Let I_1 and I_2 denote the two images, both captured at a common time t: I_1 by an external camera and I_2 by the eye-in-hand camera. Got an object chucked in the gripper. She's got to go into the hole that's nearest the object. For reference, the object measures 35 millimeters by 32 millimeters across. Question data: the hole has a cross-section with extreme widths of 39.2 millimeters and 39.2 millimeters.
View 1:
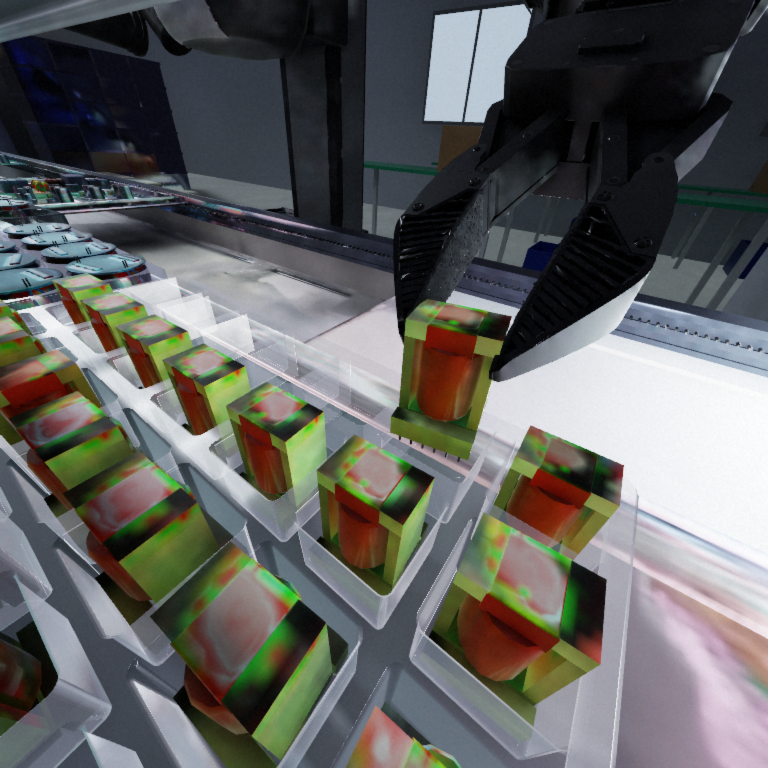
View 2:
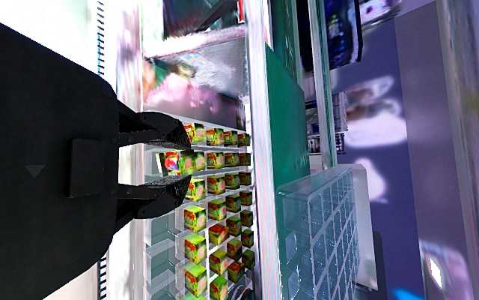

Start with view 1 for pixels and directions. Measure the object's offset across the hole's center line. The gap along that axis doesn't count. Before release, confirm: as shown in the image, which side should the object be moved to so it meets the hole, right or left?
Right
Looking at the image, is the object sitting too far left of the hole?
Yes
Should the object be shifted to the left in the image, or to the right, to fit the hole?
It should be shifted to the right.
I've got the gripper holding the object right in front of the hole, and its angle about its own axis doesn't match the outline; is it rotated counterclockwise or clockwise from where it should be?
It's rotated 11° counterclockwise from where it should be.
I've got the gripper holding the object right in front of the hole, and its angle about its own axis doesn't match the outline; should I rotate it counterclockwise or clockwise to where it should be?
Rotate it 11° clockwise.
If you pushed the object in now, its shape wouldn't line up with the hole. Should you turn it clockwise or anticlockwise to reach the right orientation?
Turn it clockwise.
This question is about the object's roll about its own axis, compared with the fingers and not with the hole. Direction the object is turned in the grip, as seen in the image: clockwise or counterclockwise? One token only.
counterclockwise
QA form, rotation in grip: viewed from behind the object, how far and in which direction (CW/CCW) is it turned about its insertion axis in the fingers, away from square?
11° CCW
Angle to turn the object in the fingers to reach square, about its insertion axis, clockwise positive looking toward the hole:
+11°
